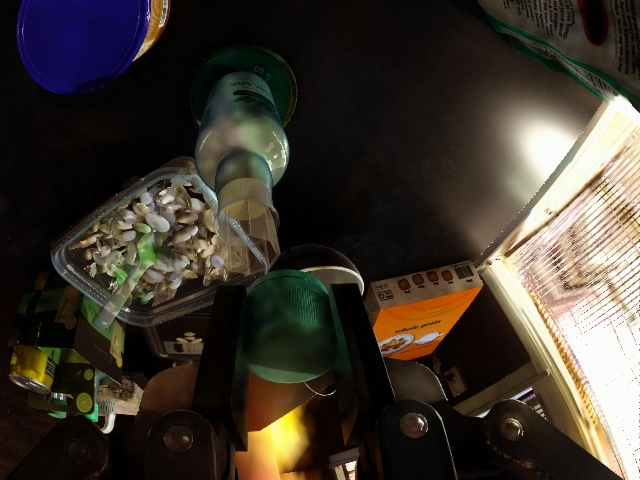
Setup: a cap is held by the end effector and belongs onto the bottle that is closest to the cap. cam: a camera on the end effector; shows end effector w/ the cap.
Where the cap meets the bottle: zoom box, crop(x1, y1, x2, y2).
crop(160, 180, 360, 380)
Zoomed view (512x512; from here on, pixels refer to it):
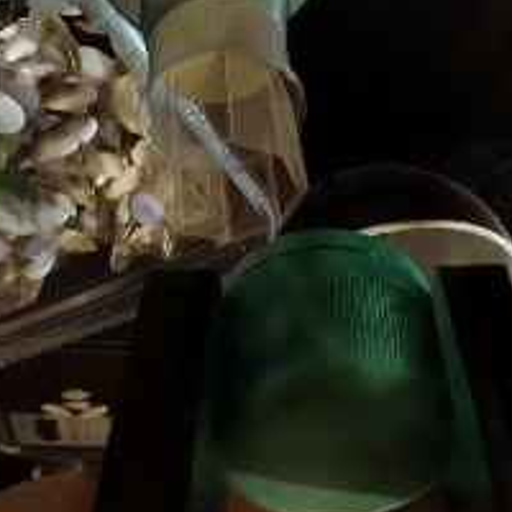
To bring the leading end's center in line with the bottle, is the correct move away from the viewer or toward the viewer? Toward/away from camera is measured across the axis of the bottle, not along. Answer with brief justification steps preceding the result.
Leading end at x=325, y=313, bottle at x=229, y=193
Gap along the axis ≈ 19.0 mm
Pushed straight on, it lands at x=301, y=193
Its miss has a component of 10.4 px away from the viewer
Scale that way ≈ 5.08 px/mm
Offset = 10.4 / 5.08 = 2.0 mm
Answer: Toward
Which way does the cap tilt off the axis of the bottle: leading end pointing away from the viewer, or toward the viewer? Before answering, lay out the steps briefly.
If it were straight, the cap would be seen about 58° from end-on
It's seen about 42° from end-on
Its tail end leans 58 - 42 = 16° toward the viewer, so its leading end points away from the viewer
Answer: Away
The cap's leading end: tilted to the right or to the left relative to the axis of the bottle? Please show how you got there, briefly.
Leading end at x=325, y=313
20 mm back along its center line: x=332, y=449
If it were straight, that would be at x=360, y=471
The difference has a component of 25.3 px to the left
At about 9.94 px/mm, that's 25.3 / 9.94 = 2.5 mm
Its tail end leans asin(2.5 / 20) = 7° that way, so its leading end points to the right
Answer: Right
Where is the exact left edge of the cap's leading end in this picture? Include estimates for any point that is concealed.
x=220, y=320
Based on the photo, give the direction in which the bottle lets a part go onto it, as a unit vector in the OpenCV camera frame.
[-0.23, -0.70, 0.67]
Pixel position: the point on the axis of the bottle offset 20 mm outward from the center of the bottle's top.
x=245, y=324
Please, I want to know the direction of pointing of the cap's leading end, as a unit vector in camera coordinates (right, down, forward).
[-0.11, -0.51, 0.86]
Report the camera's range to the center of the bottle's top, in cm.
10.0 cm
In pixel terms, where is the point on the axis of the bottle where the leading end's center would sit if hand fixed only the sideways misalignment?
x=244, y=317
